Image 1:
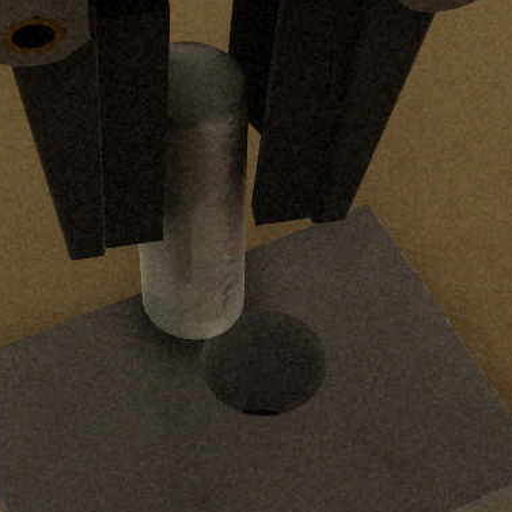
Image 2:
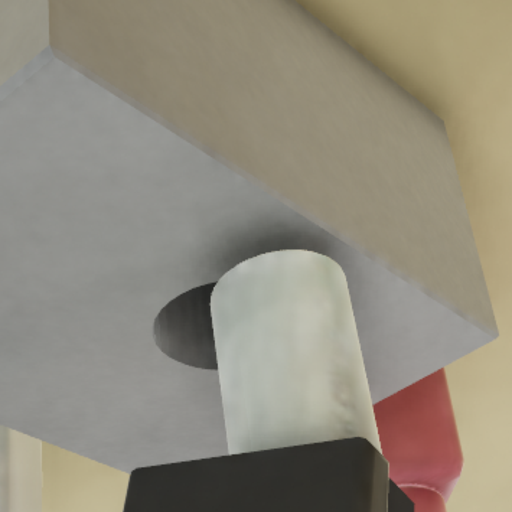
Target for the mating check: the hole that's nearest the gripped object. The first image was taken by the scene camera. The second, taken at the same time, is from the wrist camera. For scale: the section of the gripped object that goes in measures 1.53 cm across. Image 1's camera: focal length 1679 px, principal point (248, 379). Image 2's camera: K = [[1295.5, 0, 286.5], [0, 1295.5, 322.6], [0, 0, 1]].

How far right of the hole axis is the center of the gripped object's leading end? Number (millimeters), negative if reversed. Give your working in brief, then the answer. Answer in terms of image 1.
Leading end at (193, 304), hole at (263, 361)
Gap along the axis ≈ 3.0 mm
Pushed straight in, it lands at (193, 315)
Its miss has a component of 72.1 px left
Scale that way ≈ 6.78 px/mm
Offset = 72.1 / 6.78 = 10.6 mm
So: -10.6

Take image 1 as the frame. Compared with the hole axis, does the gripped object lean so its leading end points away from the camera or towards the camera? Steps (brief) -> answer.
Leading end at (193, 304)
30 mm back along its center line: (194, 169)
If it were straight, that would be at (194, 174)
The difference has a component of 4.9 px away from the camera
At about 5.93 px/mm, that's 4.9 / 5.93 = 0.8 mm
Its tail end leans asin(0.8 / 30) = 2° that way, so its leading end points towards the camera
So: Towards

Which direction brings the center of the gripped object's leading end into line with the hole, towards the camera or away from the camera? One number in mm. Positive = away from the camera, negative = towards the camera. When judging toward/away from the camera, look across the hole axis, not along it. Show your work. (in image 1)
Image 1: leading end at (193, 304), hole at (263, 361)
Image 2: leading end at (276, 282), hole at (231, 327)
Let g be the gap along the axis, d the offset away from image 1's camera, and s the offset to the right in image 1
s ≈ -10.6 mm
In image 1 it looks 7.7 mm out along the axis: 0.54 g + 0.84 d + 0.03 s = 7.7
In image 2 it looks -4.2 mm out along the axis: 0.83 g - 0.11 d + 0.55 s = -4.2
Solving: g = 3.0 mm, d = 7.6 mm
So: -7.6
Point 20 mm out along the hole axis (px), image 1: (269, 282)
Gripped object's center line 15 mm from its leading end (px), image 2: (297, 399)
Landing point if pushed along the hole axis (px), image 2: (273, 260)
